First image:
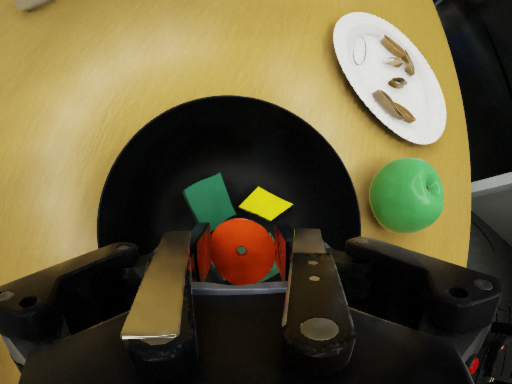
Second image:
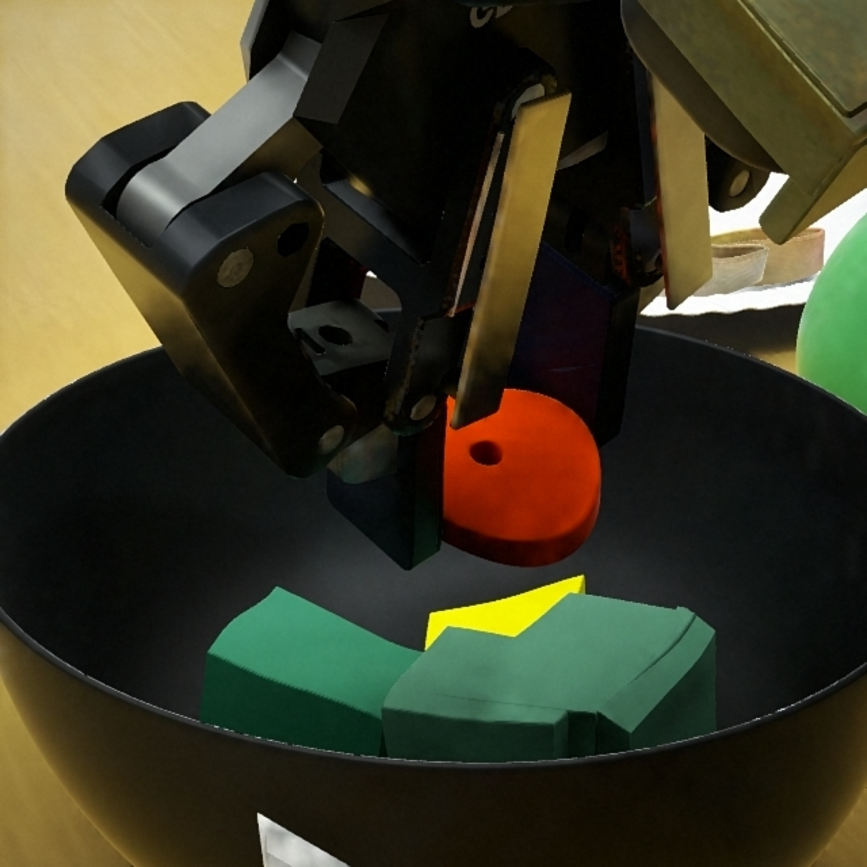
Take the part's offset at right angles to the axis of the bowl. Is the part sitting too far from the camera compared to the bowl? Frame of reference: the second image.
No

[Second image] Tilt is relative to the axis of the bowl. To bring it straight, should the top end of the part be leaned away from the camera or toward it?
Lean it 20 degrees away from the camera.

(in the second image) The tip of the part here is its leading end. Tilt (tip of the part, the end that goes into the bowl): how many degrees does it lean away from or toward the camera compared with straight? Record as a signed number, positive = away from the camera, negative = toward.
20°

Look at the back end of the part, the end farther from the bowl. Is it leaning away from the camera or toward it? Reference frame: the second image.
Toward it

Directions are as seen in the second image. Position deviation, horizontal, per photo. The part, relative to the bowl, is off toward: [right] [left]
Right
